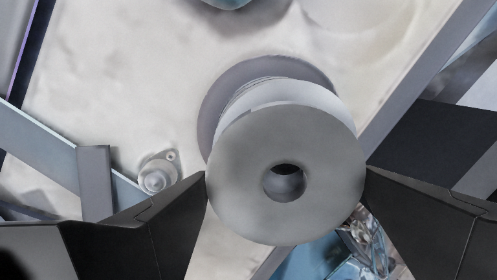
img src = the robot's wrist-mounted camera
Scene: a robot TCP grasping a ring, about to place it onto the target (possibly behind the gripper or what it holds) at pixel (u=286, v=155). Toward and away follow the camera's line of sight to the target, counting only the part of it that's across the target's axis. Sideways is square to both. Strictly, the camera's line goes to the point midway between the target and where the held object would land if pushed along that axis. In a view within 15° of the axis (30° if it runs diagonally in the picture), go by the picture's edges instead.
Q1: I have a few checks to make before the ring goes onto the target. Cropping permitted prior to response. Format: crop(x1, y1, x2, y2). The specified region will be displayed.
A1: crop(160, 0, 440, 280)
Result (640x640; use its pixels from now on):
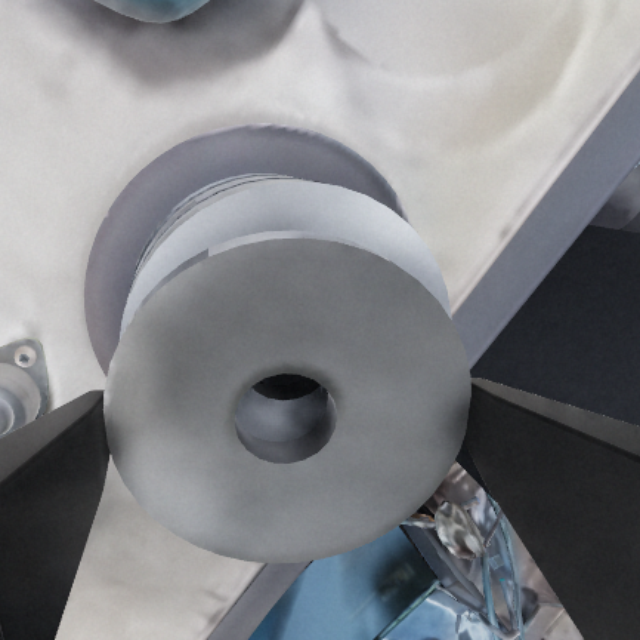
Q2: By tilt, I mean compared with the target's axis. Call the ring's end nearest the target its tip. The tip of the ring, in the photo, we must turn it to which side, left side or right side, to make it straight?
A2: left
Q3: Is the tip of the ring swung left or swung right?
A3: It's swung right.
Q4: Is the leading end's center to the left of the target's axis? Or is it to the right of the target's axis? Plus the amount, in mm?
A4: Left, 6.4 mm
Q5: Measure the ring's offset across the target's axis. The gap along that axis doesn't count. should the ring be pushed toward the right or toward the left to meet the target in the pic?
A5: toward the right
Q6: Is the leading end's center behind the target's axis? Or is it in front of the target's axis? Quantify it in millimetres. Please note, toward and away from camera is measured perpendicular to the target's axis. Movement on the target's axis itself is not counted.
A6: Behind, 6.5 mm
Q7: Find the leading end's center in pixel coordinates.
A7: (280, 400)
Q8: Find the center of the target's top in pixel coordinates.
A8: (288, 355)
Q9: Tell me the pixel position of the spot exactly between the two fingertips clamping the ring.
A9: (273, 408)
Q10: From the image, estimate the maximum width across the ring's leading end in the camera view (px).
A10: 343 px
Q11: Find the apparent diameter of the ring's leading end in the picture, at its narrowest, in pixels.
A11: 303 px
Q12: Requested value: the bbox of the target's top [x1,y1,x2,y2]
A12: [119, 181, 449, 497]
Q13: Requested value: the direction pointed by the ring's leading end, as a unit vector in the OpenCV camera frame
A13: [0.01, -0.33, 0.94]
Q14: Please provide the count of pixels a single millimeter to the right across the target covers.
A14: 4.6
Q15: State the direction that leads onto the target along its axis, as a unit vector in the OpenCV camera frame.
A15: [-0.08, -0.31, 0.95]
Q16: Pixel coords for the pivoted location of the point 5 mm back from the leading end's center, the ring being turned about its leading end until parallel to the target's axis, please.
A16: (285, 411)
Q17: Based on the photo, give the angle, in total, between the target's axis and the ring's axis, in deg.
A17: 5°
